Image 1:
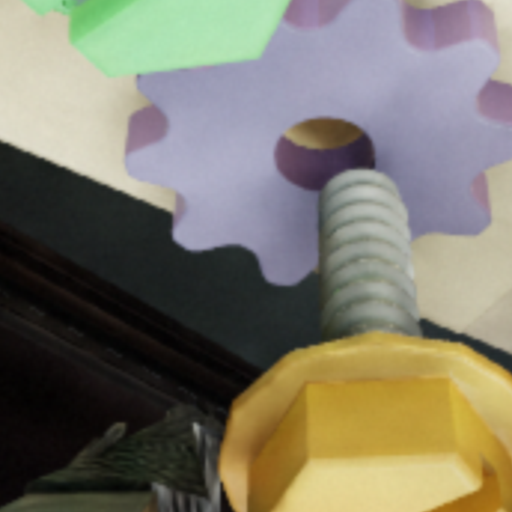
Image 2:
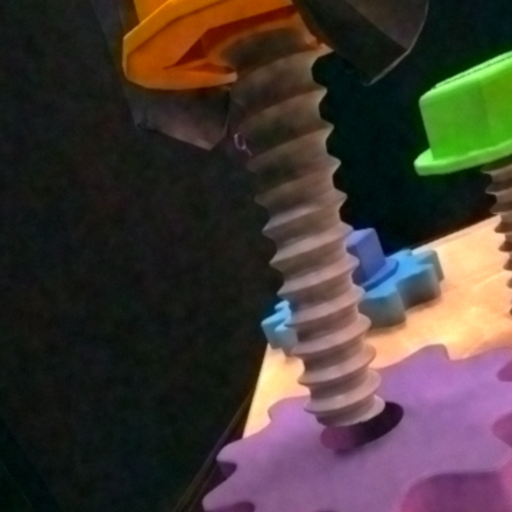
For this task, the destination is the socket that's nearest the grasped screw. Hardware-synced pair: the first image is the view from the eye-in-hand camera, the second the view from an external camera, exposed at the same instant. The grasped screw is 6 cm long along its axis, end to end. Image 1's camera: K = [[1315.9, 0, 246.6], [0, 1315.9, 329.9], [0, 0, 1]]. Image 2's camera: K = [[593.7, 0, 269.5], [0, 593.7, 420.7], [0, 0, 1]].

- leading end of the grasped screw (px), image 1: (358,200)
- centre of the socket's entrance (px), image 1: (324,156)
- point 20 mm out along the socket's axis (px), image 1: (325,267)
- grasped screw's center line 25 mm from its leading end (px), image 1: (366,319)
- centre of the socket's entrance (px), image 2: (360,424)
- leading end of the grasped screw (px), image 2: (347,412)
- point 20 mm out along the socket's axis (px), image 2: (311,304)
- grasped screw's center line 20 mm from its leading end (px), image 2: (317,271)
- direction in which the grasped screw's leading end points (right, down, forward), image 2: [0.24, 0.92, 0.31]
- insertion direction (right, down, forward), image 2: [0.40, 0.84, 0.36]
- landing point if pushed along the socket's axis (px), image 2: (359,441)
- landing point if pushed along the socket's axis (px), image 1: (357,174)
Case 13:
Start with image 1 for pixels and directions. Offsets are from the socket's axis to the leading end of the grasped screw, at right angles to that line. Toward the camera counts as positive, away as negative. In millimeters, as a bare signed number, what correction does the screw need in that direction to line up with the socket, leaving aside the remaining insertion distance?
3.6
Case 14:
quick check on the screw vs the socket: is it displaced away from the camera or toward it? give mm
away from the camera, 3.6 mm
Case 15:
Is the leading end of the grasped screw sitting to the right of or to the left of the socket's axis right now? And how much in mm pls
4.4 mm right
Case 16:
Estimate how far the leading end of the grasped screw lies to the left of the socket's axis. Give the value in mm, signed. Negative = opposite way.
-4.4
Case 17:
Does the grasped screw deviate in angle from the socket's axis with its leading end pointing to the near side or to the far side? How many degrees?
11° to the far side
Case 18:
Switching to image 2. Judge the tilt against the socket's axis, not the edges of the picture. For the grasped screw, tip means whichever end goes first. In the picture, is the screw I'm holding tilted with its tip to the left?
Yes
